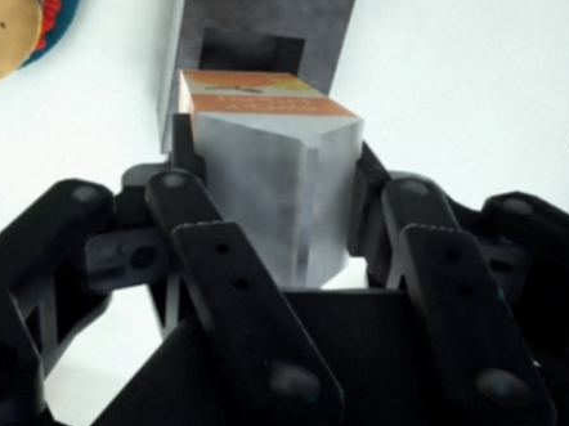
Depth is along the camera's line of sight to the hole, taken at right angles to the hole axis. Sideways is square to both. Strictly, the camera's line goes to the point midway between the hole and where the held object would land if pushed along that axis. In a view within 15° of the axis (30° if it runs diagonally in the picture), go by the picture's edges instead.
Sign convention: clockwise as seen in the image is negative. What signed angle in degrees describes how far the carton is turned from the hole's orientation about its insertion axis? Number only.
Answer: 5
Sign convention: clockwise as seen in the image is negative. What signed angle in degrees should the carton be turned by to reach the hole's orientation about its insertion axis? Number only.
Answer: -5
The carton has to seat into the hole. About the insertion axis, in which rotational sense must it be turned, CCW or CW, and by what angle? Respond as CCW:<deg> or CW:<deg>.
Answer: CW:5
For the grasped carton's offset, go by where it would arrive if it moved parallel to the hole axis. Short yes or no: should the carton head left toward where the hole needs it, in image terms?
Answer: No
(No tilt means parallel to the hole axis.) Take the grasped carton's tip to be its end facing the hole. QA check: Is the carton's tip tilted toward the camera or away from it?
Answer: The tip is tilted 13° away from the camera.
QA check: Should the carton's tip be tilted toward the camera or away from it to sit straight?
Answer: The tip should be tilted 13° toward the camera.
